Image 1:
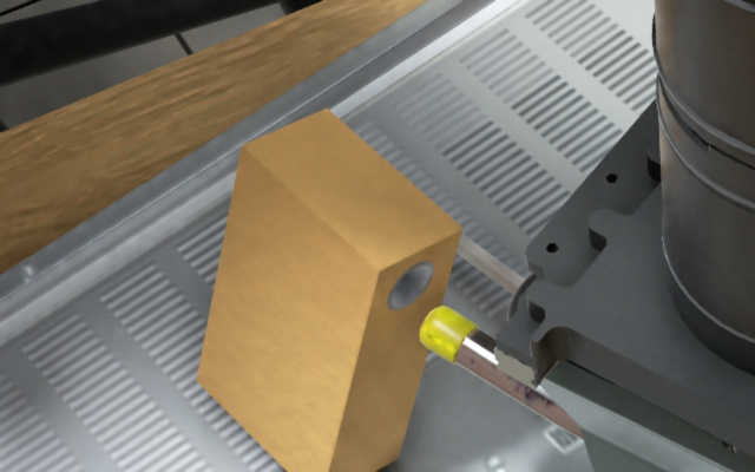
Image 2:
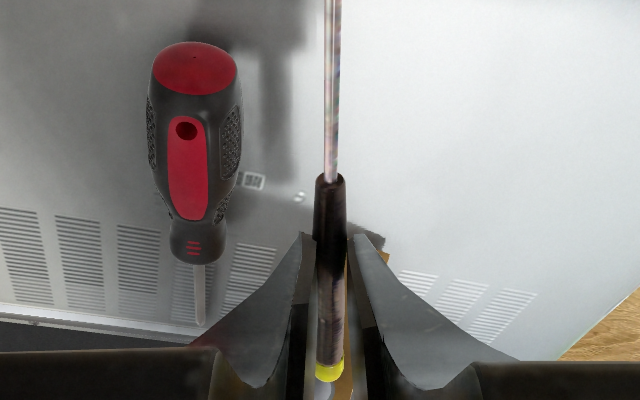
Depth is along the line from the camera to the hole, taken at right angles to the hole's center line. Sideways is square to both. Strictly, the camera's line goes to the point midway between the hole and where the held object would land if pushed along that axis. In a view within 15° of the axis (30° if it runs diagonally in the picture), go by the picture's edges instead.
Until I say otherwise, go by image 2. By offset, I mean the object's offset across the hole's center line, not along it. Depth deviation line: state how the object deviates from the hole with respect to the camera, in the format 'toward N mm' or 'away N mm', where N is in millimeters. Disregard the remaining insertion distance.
away 3.1 mm
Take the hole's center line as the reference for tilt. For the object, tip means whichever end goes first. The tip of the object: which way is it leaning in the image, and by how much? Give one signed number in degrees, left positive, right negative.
-11.5°
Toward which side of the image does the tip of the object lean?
Right
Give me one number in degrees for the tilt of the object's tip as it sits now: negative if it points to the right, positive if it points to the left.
-11.5°
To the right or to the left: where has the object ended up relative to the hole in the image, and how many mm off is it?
To the right, 1.5 mm
